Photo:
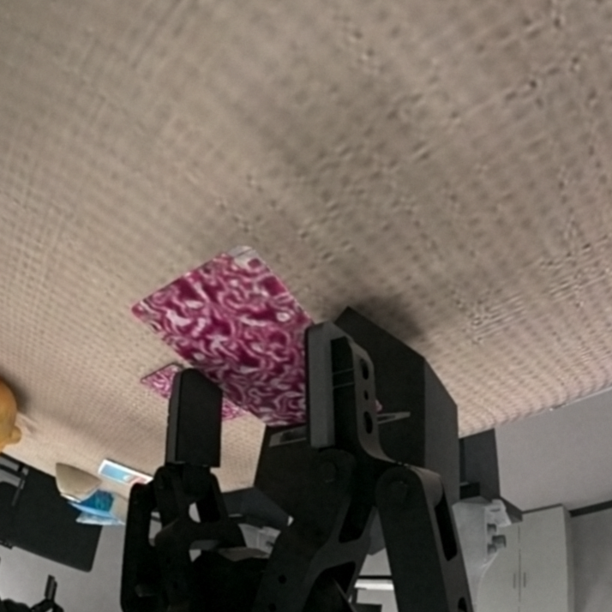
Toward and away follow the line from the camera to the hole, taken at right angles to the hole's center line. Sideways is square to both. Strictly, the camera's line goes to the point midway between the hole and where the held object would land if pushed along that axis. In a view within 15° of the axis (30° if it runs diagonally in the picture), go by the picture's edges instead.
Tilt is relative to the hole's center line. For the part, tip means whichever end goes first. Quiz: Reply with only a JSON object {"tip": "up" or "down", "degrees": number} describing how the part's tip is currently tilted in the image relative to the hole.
{"tip": "down", "degrees": 5}

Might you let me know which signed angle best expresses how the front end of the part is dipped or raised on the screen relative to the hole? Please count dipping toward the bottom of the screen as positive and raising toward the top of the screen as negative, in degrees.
+5°

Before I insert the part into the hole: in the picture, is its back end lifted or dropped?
Lifted

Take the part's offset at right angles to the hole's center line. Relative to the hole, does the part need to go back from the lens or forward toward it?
Back from the lens, 3.7 mm.

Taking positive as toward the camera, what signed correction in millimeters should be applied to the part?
-3.7 mm
